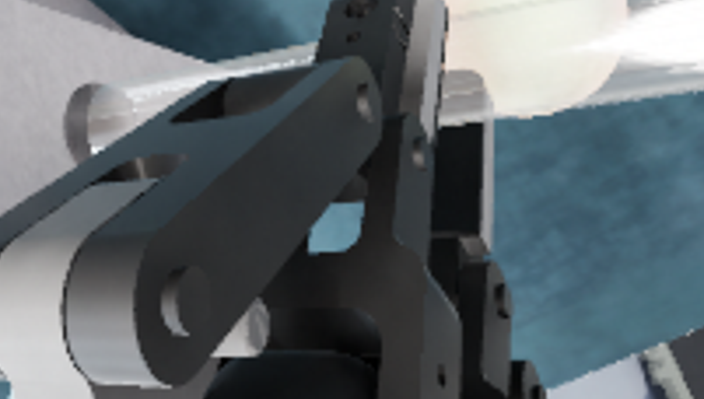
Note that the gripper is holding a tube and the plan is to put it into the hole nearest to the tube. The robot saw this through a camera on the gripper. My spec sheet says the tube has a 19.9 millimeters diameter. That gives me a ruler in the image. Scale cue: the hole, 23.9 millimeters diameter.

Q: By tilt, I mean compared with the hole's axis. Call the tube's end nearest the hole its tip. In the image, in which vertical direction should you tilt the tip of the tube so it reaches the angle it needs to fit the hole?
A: Down

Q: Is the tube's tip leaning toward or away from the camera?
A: It's leaning toward the camera.
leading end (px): (113, 126)
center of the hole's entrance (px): (101, 131)
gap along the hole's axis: 3.9 mm
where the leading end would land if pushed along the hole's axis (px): (101, 131)
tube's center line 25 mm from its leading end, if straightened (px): (192, 95)
